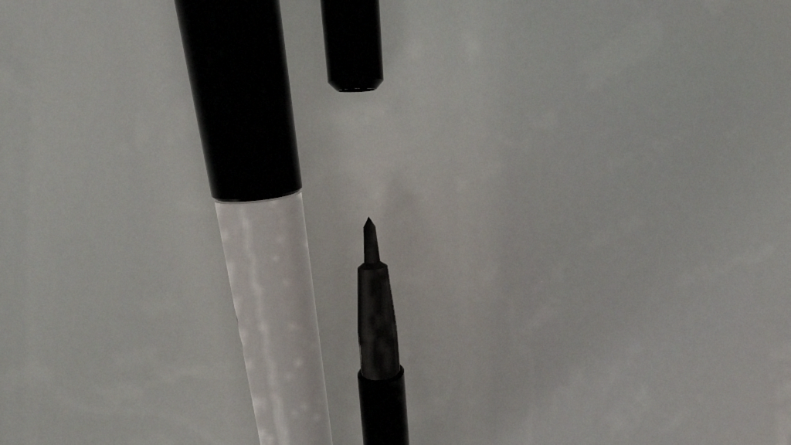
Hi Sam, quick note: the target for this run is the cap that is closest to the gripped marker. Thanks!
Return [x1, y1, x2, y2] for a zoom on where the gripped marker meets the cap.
[170, 0, 550, 380]
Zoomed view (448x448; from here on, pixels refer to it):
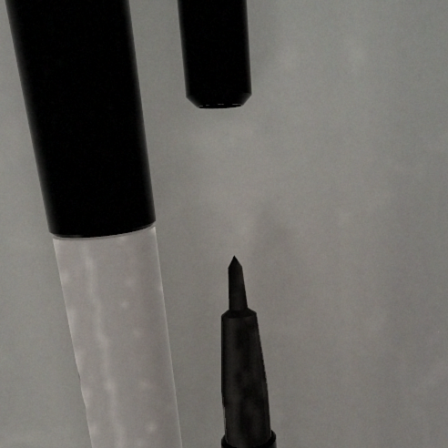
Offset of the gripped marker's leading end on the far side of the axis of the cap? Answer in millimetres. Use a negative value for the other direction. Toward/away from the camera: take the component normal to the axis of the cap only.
-1.8
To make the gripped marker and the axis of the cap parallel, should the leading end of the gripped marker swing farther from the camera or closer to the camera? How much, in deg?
10° closer
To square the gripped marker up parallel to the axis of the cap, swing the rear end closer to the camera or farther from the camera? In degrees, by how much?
10° farther
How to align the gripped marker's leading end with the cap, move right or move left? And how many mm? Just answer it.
0.6 mm left
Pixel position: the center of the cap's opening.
(219, 106)
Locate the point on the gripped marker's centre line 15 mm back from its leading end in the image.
(241, 343)
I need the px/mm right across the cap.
6.4
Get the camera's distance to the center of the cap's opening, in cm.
7.1 cm
